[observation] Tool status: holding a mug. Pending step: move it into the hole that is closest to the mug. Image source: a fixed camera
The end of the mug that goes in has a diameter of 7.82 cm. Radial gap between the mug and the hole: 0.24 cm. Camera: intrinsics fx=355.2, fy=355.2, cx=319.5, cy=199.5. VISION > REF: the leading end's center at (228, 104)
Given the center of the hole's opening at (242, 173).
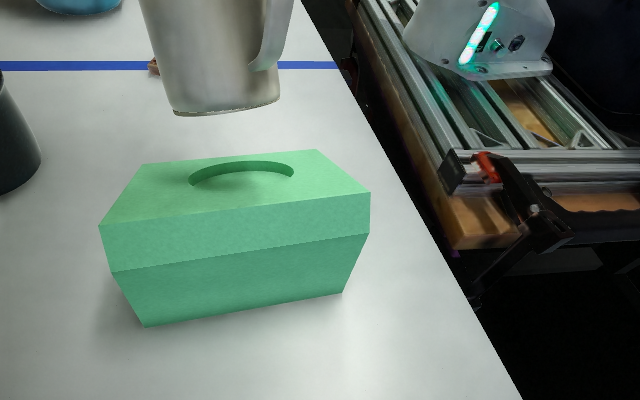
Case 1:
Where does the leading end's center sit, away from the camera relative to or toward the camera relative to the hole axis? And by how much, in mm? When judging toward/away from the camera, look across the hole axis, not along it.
Can't tell exactly from this view: probably between 11.0 mm toward and 2.0 mm away. I'd look again from closer, or from another side.
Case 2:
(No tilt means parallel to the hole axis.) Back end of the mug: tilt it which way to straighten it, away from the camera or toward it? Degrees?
Away from the camera, 2°
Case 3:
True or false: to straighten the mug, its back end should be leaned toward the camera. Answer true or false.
false
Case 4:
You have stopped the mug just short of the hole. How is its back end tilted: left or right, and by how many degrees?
Left, 6°
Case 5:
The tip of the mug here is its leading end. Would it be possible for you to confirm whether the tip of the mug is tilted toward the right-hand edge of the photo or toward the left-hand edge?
It is tilted toward the right-hand edge.
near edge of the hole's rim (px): (244, 190)
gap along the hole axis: 54.7 mm
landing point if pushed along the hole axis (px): (236, 176)
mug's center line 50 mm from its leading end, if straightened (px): (219, 28)
